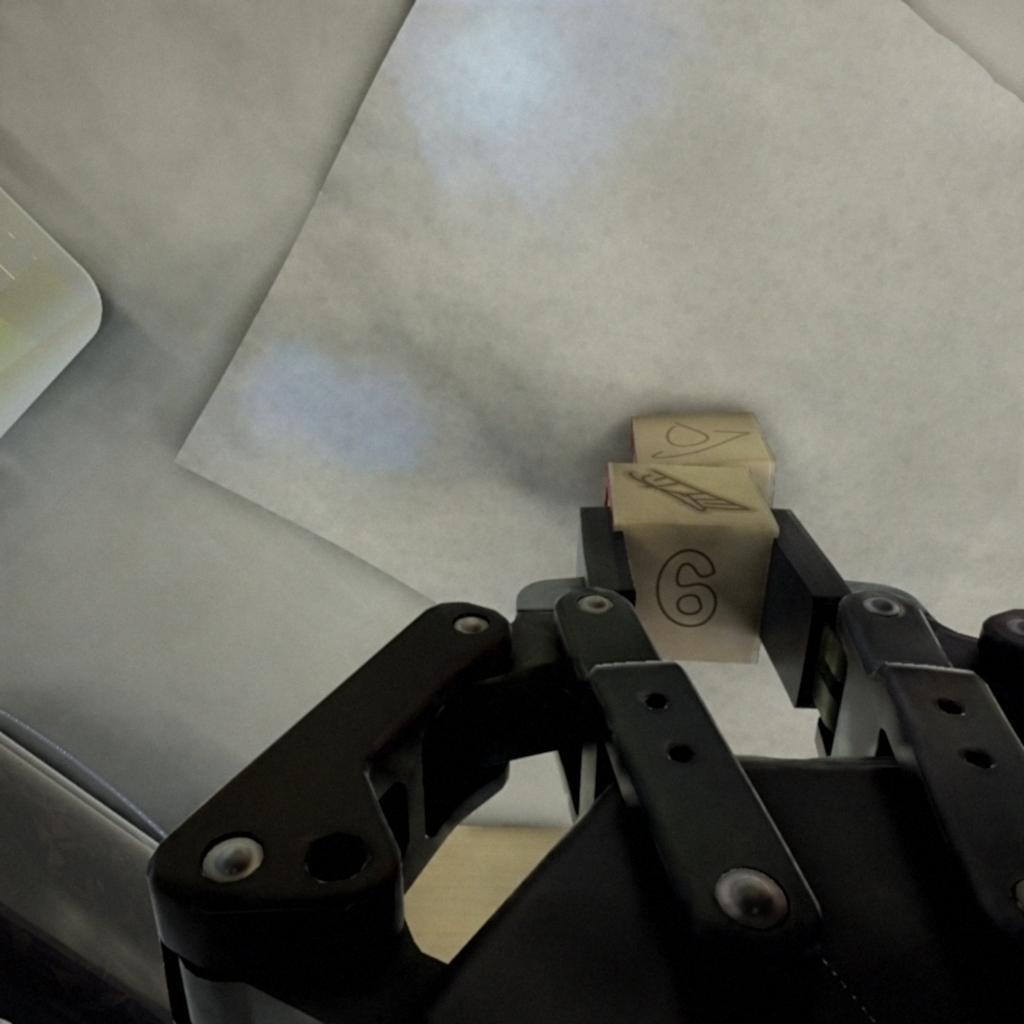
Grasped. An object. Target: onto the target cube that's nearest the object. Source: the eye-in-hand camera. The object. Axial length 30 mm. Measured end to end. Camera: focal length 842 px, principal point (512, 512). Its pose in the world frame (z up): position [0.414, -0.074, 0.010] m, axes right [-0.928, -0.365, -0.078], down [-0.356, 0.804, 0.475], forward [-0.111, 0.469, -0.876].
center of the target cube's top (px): (703, 523)
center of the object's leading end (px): (670, 527)
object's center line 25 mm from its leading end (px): (684, 584)
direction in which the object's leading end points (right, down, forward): [0.06, -0.42, 0.91]
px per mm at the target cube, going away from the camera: 3.9
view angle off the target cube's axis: 30 degrees
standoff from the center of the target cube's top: 5.6 mm
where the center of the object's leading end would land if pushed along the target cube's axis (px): (668, 514)
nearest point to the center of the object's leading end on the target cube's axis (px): (706, 535)
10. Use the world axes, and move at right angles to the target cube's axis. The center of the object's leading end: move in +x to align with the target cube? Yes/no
no
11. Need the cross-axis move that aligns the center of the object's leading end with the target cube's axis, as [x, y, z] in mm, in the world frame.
[-8.1, -1.3, 0.0]
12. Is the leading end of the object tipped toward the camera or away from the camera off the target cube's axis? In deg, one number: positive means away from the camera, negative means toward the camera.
3
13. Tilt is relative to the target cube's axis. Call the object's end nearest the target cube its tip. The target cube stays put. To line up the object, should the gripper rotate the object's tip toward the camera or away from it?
Rotate the tip 3° toward the camera.
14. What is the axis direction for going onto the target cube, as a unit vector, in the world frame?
[0.00, 0.00, -1.00]
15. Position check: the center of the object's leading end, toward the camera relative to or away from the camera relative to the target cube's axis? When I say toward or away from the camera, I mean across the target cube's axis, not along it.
toward
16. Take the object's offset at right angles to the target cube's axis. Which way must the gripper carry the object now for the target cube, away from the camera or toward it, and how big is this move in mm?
Away from the camera, 3.9 mm.
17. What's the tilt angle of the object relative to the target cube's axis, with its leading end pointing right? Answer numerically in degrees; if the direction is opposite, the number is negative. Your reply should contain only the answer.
-2
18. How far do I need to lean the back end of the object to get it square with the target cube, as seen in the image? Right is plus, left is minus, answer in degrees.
-2°
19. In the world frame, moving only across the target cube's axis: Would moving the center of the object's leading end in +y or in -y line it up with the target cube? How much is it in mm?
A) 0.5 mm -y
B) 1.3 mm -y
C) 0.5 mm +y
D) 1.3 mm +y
B
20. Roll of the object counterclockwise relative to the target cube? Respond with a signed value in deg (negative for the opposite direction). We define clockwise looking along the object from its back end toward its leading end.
-5
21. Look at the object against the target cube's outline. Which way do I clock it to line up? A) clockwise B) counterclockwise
B
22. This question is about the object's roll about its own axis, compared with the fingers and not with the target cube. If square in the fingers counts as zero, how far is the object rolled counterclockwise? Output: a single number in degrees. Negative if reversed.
-1
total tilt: 4 degrees
